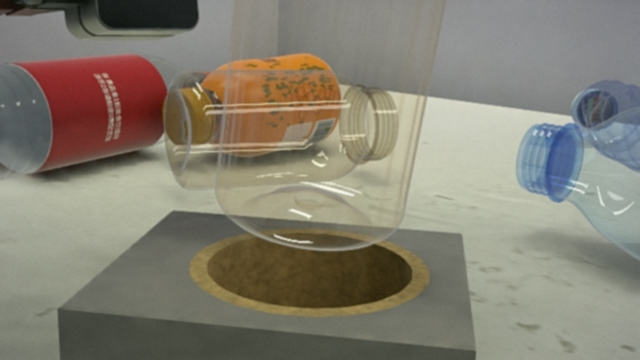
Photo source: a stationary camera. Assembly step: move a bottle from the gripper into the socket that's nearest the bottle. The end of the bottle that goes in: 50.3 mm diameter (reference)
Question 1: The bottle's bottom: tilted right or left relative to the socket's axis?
Left
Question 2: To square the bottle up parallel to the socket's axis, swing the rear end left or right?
Left
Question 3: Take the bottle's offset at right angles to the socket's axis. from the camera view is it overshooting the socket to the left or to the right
to the left
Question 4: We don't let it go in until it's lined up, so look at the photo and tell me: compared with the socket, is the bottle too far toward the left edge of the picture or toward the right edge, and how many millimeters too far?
Toward the left edge, 1.2 mm
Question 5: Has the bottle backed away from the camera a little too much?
Yes
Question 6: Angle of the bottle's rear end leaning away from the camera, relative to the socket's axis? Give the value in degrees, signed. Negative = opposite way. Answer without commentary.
-6.2
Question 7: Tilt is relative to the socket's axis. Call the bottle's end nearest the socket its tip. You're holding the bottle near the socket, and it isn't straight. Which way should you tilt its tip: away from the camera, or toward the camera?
toward
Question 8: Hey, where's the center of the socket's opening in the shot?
(310, 265)
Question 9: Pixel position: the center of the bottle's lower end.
(307, 217)
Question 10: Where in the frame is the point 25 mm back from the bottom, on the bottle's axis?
(320, 129)
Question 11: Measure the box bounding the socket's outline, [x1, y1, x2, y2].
[207, 233, 412, 308]
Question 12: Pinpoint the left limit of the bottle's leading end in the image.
(225, 207)
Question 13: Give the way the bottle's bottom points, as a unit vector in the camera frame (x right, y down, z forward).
[-0.14, 0.93, 0.35]
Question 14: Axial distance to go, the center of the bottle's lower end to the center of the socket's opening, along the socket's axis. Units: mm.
12.9 mm
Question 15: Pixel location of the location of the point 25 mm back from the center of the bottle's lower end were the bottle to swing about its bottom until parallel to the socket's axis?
(310, 125)
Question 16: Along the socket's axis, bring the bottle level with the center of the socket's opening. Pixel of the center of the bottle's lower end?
(305, 263)
